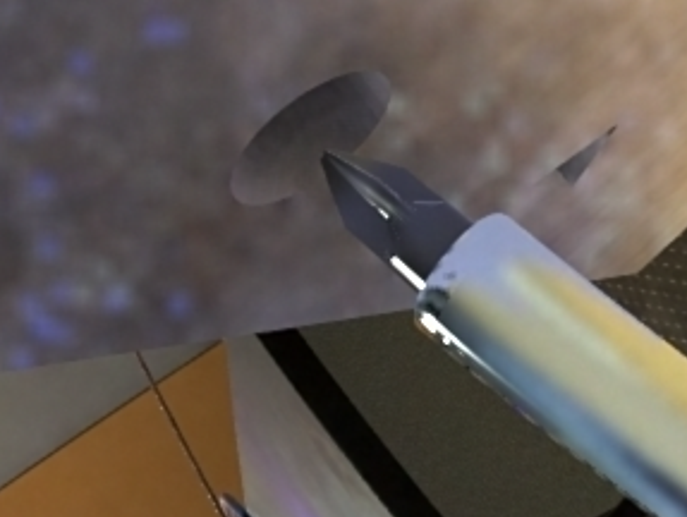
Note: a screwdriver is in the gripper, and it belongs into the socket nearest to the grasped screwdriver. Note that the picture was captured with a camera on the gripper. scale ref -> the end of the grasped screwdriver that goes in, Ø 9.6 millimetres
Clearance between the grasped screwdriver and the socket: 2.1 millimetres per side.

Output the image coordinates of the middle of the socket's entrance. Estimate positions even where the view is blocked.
(312, 139)
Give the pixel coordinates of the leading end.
(325, 154)
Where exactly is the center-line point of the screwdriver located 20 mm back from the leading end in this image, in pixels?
(541, 336)
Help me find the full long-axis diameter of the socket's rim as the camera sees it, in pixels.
193
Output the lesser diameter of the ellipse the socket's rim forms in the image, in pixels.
79
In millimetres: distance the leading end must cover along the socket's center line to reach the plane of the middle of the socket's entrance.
1.6 mm
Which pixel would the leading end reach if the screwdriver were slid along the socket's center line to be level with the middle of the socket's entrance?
(313, 136)
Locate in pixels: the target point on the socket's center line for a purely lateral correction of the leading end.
(324, 157)
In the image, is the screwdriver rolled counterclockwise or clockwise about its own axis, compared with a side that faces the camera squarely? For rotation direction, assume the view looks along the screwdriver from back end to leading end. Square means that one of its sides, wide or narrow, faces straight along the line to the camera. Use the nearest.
counterclockwise
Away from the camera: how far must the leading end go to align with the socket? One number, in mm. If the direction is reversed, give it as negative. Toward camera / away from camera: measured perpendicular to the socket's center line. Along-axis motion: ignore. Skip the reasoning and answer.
+0.3
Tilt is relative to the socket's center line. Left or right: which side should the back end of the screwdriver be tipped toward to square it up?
Left
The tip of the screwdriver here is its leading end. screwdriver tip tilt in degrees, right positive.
-12.1
